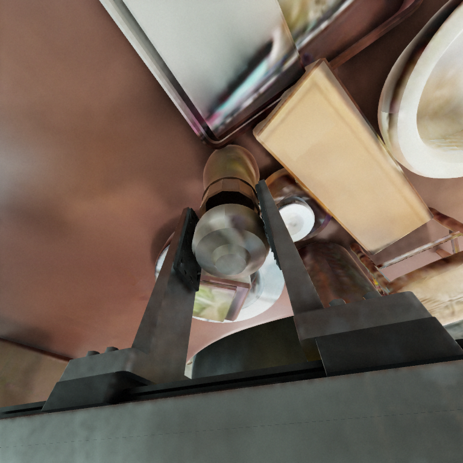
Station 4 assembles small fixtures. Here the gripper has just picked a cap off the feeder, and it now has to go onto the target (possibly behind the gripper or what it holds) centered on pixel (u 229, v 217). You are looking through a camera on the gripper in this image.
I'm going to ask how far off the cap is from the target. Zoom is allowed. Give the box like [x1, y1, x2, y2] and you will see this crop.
[160, 160, 290, 290]
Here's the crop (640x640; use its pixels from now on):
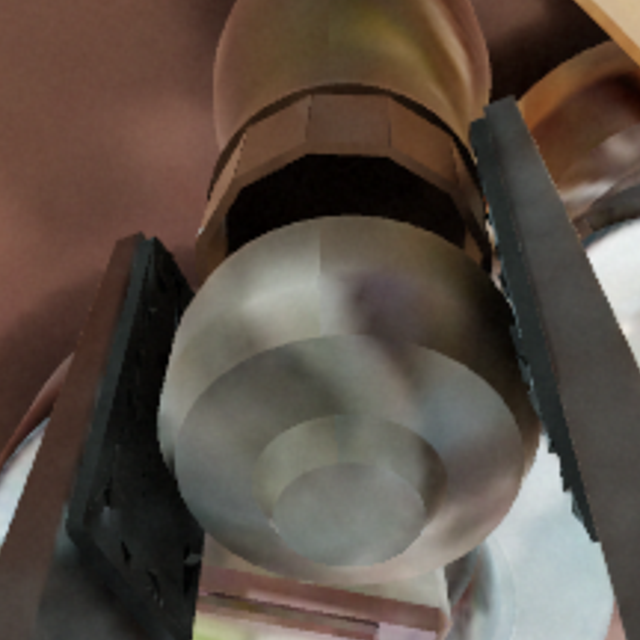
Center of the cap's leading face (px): [349, 358]
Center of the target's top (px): [343, 283]
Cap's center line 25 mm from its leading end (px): [349, 509]
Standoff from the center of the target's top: 4 mm
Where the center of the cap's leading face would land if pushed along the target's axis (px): [350, 340]
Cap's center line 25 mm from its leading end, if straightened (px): [346, 491]
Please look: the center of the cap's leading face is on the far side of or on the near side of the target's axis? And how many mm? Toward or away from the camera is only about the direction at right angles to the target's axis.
Far side, 8 mm
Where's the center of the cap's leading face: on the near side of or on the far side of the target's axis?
Far side
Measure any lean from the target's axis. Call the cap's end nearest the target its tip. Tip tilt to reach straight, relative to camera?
6° away from the camera.
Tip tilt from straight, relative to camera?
6° toward the camera.
